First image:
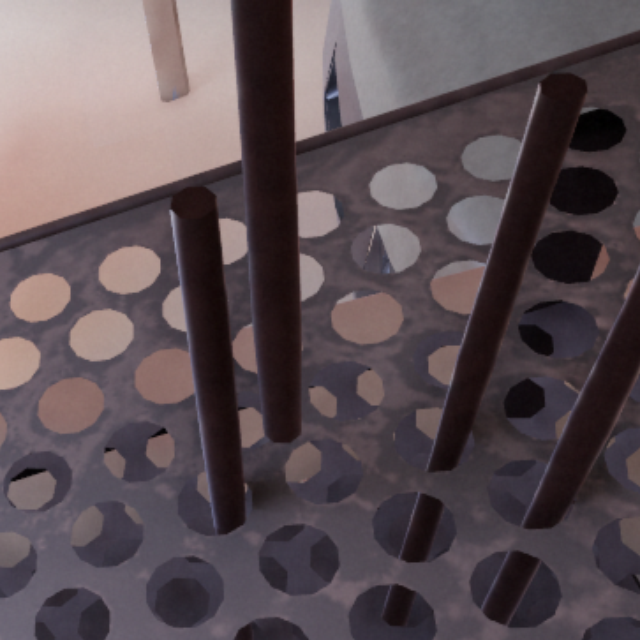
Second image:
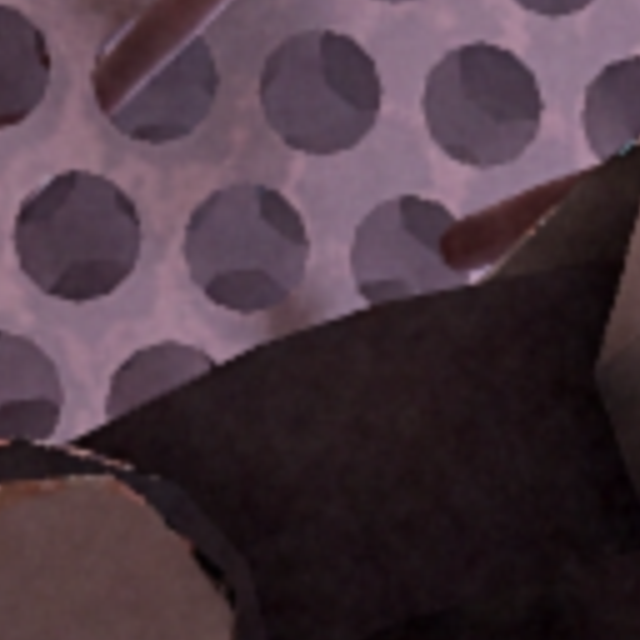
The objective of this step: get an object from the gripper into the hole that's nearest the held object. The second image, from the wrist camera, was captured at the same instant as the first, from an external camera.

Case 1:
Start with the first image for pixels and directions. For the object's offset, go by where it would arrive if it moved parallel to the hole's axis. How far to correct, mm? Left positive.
-0.9 mm

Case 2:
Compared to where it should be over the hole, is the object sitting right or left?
left

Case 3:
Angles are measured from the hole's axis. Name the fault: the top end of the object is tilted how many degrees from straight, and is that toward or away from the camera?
2 degrees toward the camera

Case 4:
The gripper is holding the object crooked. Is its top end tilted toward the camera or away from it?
toward

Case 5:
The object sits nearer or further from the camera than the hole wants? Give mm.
Further, 2.9 mm.

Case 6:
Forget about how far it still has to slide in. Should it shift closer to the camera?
Yes

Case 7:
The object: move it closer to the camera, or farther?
Closer
